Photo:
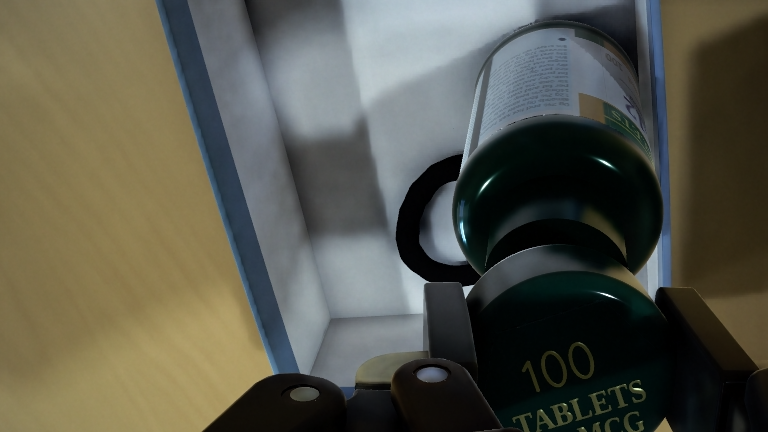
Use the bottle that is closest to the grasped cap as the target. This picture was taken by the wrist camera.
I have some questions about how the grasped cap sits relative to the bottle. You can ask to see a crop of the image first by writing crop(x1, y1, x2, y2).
crop(410, 82, 760, 432)
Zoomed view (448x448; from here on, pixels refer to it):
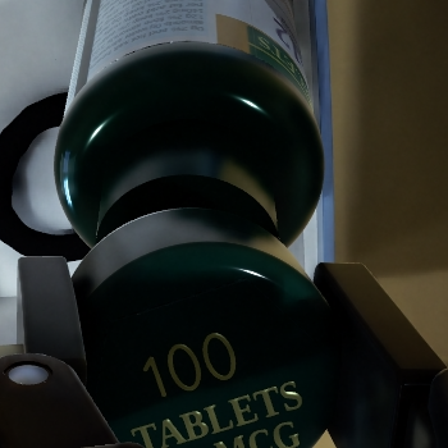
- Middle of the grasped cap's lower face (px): x=185, y=326
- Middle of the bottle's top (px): x=186, y=252
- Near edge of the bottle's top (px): x=186, y=173
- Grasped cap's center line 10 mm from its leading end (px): x=195, y=355
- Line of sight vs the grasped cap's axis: 26.2°
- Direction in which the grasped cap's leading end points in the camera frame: [0.04, -0.29, 0.96]
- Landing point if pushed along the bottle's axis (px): x=185, y=253
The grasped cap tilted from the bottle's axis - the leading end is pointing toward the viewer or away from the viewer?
Away
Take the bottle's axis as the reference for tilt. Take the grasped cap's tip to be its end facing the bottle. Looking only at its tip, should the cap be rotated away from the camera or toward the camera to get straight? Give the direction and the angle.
Toward the camera, 13.5°
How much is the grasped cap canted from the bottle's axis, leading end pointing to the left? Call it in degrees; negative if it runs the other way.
8.4
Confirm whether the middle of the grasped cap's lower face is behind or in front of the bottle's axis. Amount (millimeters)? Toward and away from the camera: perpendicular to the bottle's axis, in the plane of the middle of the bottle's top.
0.1 mm behind
